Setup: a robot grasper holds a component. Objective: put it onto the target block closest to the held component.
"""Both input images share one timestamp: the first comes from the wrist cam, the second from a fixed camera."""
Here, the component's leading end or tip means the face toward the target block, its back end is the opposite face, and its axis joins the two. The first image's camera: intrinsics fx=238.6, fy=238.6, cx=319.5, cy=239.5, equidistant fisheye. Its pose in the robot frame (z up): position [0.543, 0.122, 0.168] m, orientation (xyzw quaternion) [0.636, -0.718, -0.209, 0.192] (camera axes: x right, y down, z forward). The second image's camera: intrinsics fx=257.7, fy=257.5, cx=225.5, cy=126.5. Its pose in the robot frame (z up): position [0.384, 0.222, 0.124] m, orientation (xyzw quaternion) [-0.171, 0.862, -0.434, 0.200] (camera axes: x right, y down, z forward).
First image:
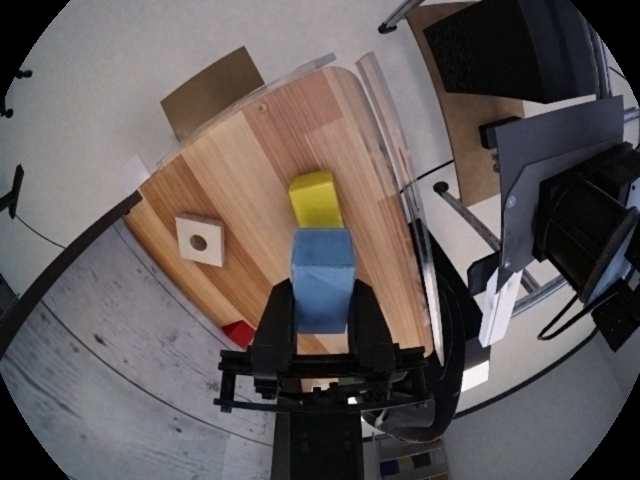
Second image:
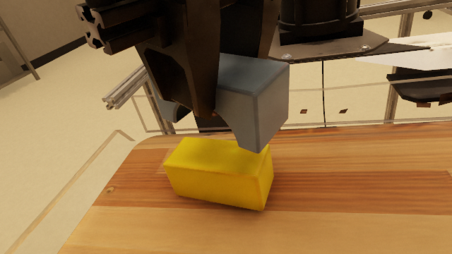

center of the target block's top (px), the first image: (321, 227)
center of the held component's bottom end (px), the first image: (321, 267)
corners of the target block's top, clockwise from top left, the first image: (287, 191), (332, 180), (350, 257), (311, 265)
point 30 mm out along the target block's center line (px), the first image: (322, 253)
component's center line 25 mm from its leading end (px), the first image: (322, 300)
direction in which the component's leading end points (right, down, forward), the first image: [-0.01, -0.62, 0.78]
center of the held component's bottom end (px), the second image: (222, 119)
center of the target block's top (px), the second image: (214, 153)
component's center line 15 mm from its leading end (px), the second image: (217, 93)
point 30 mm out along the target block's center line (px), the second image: (202, 110)
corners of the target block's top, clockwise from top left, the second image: (183, 135), (270, 142), (256, 177), (160, 164)
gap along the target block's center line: 27.0 mm
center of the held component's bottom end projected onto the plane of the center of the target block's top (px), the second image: (231, 158)
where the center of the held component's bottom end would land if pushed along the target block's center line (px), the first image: (321, 242)
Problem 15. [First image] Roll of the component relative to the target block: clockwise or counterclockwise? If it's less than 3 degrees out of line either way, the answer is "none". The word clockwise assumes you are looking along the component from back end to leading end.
clockwise
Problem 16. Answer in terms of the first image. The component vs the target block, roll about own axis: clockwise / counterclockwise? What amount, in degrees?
clockwise, 14 degrees
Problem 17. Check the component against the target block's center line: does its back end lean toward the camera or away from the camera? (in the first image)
away
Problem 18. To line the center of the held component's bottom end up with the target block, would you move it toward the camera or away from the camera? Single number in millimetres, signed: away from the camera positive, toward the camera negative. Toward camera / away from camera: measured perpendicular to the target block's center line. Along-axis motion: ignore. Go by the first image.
-12.5
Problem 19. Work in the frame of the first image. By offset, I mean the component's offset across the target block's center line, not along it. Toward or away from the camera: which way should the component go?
Toward the camera
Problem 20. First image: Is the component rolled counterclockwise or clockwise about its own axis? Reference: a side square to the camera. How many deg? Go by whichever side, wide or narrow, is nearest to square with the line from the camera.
clockwise, 2 degrees
